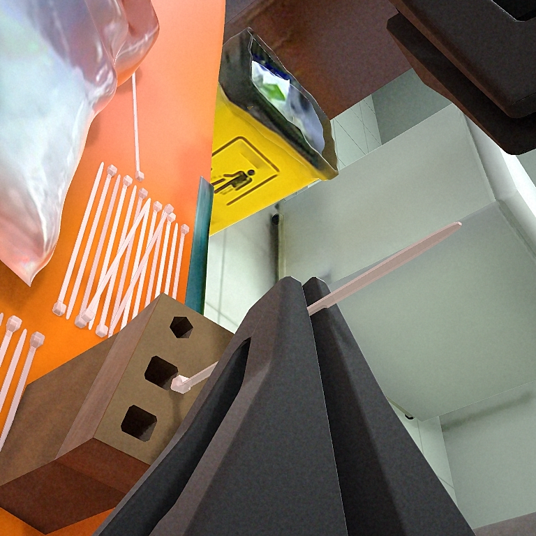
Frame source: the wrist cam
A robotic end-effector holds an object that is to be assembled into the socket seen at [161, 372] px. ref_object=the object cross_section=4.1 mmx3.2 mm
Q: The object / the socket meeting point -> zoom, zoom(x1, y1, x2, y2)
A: zoom(120, 330, 230, 440)
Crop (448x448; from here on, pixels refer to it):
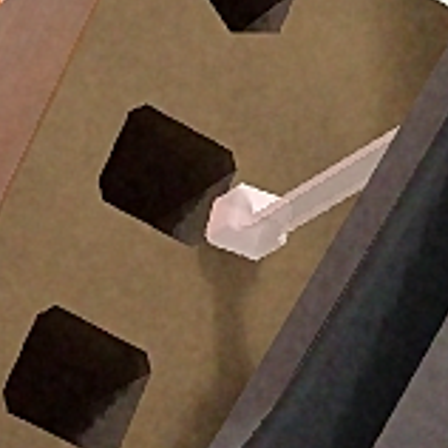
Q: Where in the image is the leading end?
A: [235, 230]
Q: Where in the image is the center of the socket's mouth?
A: [168, 175]
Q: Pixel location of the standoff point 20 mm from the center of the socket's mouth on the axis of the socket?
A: [301, 86]
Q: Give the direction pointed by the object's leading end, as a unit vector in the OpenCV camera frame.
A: [-0.50, 0.38, 0.78]
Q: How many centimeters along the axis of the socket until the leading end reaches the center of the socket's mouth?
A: 0.10 cm
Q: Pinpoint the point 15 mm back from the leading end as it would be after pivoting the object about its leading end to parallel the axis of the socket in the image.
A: [337, 169]
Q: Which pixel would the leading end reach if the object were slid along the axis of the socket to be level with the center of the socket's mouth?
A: [229, 234]
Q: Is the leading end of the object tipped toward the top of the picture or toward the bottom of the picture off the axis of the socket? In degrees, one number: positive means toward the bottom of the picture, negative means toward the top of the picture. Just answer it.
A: -0.1
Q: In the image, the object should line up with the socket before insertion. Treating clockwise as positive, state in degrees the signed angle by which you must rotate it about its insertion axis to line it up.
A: +8.0°
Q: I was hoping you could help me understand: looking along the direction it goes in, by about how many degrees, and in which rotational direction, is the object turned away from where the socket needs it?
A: 8.0° counterclockwise
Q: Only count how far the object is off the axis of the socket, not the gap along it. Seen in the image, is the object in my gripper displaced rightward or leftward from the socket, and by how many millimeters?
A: Rightward, 4.4 mm
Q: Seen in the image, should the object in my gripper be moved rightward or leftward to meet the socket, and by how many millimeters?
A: Leftward, 4.4 mm
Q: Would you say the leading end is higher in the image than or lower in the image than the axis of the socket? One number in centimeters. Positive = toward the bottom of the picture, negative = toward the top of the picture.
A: +0.32
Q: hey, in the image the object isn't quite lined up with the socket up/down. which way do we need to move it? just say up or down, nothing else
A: up
